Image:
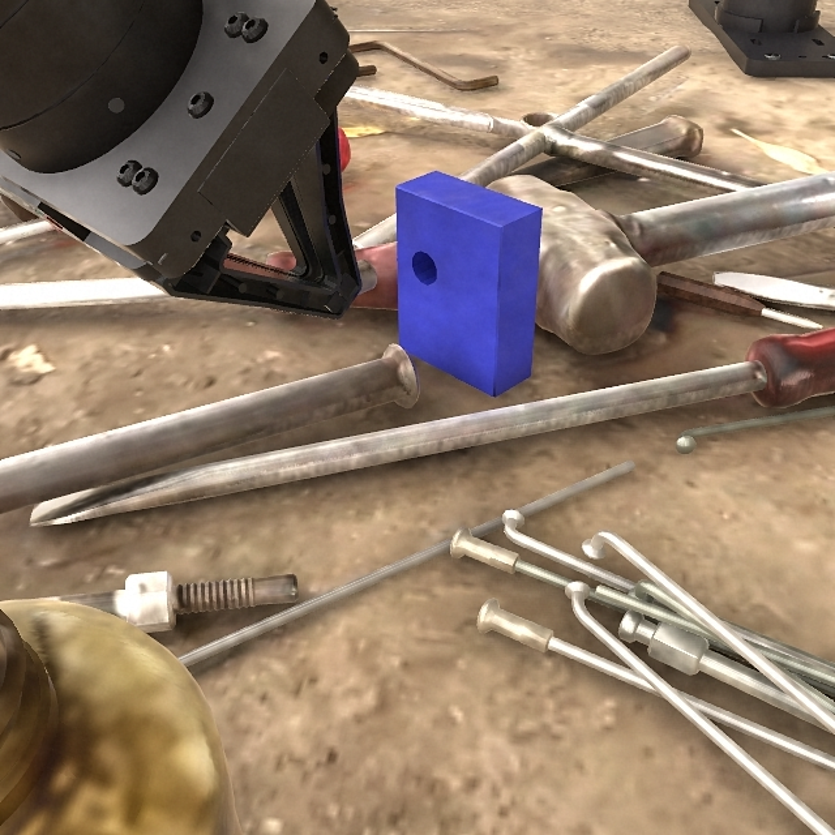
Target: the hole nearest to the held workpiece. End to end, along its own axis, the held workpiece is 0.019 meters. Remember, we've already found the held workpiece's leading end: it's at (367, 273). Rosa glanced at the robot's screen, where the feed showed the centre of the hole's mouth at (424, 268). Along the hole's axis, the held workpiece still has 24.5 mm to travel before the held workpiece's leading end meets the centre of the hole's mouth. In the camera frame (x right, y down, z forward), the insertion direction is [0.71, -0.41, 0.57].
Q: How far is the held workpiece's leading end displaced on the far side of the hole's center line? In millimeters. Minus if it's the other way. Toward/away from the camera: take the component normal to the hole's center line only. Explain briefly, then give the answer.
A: Leading end at (367, 273), hole at (424, 268)
Gap along the axis ≈ 24.5 mm
Pushed straight in, it lands at (422, 249)
Its miss has a component of 5.8 px to the near side
Scale that way ≈ 1.91 px/mm
Offset = 5.8 / 1.91 = 3.0 mm
So: -3.0
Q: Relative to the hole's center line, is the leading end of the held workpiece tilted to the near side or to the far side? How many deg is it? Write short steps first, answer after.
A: If it were straight, the held workpiece would be seen about 54° from end-on
It's seen about 54° from end-on
Its tail end leans 54 - 54 = 0°
So: 0°
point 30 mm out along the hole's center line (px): (357, 298)
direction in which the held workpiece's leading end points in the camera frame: [0.72, -0.40, 0.57]
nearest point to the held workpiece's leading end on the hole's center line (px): (370, 292)
